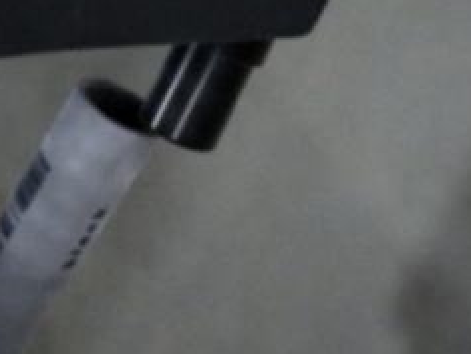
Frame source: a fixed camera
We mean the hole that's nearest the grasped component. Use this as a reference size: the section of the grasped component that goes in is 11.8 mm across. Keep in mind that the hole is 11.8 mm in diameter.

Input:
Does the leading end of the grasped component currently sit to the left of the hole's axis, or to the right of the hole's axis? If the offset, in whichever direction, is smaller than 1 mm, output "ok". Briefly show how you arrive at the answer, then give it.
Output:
Leading end at (176, 133), hole at (122, 105)
Gap along the axis ≈ 1.2 mm
Pushed straight in, it lands at (172, 139)
Its miss has a component of 60.4 px right
Scale that way ≈ 7.04 px/mm
Offset = 60.4 / 7.04 = 8.6 mm
Answer: Right
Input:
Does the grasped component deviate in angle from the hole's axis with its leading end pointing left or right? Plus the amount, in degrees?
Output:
Right, 7°
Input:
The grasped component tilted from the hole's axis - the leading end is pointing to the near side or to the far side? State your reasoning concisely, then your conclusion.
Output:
If it were straight, the grasped component would be seen about 68° from end-on
It's seen about 73° from end-on
Its back end leans 73 - 68 = 5° to the far side, so its leading end points to the near side
Answer: Near side
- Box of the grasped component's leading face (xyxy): [138, 112, 214, 154]
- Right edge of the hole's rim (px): (158, 128)
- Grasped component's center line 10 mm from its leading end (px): (206, 70)
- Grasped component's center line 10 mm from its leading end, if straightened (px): (212, 76)
